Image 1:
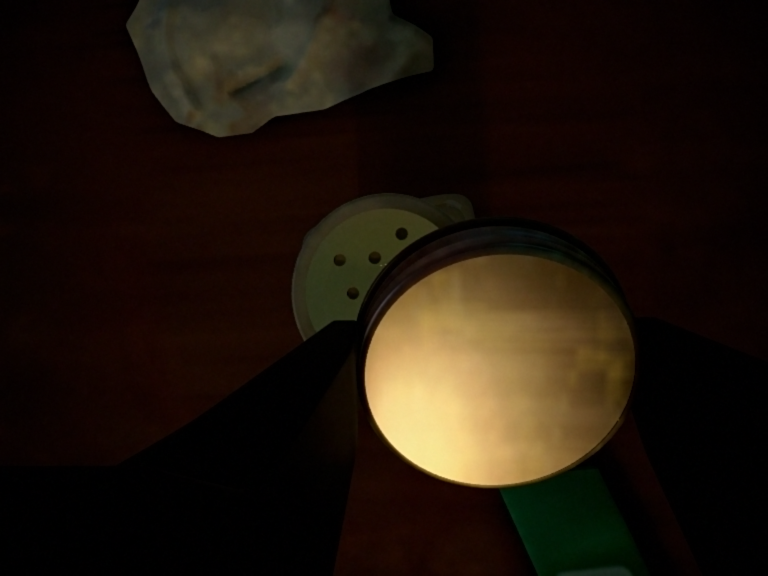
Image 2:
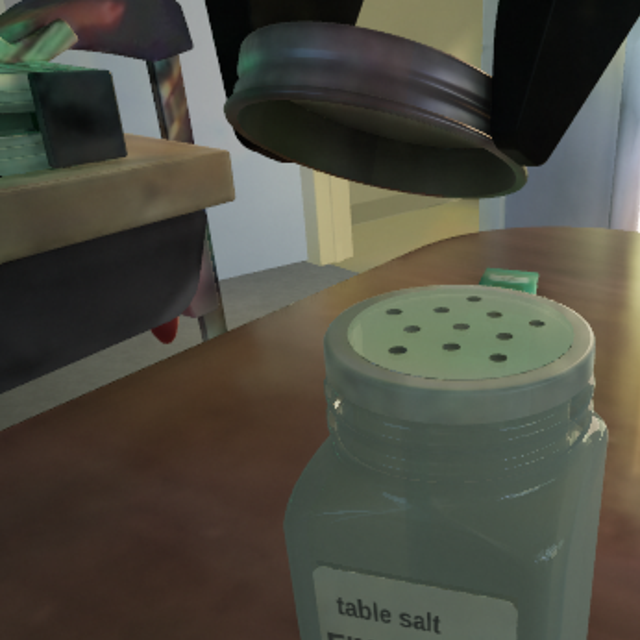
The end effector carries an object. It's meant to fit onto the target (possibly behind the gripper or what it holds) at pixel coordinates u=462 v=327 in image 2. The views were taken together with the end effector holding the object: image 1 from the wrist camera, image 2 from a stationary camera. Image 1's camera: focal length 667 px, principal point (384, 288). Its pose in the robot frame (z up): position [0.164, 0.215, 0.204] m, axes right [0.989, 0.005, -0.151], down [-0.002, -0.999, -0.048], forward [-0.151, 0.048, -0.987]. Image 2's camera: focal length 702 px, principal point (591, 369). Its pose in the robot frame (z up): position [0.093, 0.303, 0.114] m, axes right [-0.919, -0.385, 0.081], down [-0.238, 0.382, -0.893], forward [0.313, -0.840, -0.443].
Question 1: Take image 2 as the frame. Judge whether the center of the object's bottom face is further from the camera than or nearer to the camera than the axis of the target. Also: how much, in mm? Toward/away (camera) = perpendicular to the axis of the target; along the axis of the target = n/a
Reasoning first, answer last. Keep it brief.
Leading end at (383, 158), target at (462, 327)
Gap along the axis ≈ 20.1 mm
Pushed straight on, it lands at (389, 281)
Its miss has a component of 46.2 px further from the camera
Scale that way ≈ 2.32 px/mm
Offset = 46.2 / 2.32 = 19.9 mm
Answer: Further, 19.9 mm
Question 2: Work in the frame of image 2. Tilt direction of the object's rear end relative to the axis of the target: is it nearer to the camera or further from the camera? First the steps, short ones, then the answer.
If it were straight, the object would be seen about 79° from end-on
It's seen about 105° from end-on
Its rear end leans 105 - 79 = 26° further from the camera, so its leading end points nearer to the camera
Answer: Further
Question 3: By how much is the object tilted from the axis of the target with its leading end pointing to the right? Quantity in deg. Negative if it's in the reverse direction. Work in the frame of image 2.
-10
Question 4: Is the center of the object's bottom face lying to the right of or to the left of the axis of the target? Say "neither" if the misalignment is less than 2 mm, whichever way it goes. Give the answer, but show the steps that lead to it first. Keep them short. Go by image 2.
Leading end at (383, 158), target at (462, 327)
Gap along the axis ≈ 20.1 mm
Pushed straight on, it lands at (389, 281)
Its miss has a component of 71.1 px to the left
Scale that way ≈ 6.51 px/mm
Offset = 71.1 / 6.51 = 10.9 mm
Answer: Left
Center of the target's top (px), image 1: (385, 290)
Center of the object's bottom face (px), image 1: (490, 345)
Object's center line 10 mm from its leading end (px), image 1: (497, 377)
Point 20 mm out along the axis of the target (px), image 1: (368, 285)
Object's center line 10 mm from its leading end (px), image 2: (393, 95)
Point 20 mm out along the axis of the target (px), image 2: (462, 191)
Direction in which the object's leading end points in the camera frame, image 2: [-0.15, 0.99, -0.02]
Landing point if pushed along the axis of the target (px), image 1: (489, 341)
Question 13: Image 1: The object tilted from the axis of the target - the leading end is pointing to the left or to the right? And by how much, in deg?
Left, 6°
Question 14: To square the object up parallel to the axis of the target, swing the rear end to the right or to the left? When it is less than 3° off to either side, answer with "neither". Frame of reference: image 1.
Left
